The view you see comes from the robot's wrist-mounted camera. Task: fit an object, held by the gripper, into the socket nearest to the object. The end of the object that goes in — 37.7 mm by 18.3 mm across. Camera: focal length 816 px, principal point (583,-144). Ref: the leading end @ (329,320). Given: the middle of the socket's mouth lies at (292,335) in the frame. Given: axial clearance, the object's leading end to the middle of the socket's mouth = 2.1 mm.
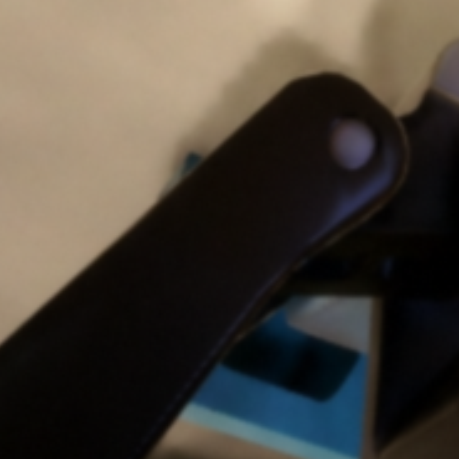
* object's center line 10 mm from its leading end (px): (344,309)
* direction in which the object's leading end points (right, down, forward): [-0.56, 0.60, 0.57]
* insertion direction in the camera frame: [-0.69, 0.39, 0.61]
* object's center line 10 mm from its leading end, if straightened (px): (349,318)
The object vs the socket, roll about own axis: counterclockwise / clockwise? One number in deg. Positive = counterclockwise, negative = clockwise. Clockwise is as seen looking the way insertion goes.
-2
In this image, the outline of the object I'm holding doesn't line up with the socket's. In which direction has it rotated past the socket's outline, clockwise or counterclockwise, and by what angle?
Clockwise, 2°.
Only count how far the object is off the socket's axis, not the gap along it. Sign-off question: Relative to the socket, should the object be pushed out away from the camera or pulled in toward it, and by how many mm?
In toward the camera, 9.2 mm
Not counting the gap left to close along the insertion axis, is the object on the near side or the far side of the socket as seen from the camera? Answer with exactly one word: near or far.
far
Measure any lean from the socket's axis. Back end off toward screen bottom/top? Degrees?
Toward screen top, 12°
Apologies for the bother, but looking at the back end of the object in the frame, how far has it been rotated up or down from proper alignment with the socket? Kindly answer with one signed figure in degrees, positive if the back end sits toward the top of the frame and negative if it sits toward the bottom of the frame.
+12°
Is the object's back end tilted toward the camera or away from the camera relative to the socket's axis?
toward
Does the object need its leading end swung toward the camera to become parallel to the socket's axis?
yes
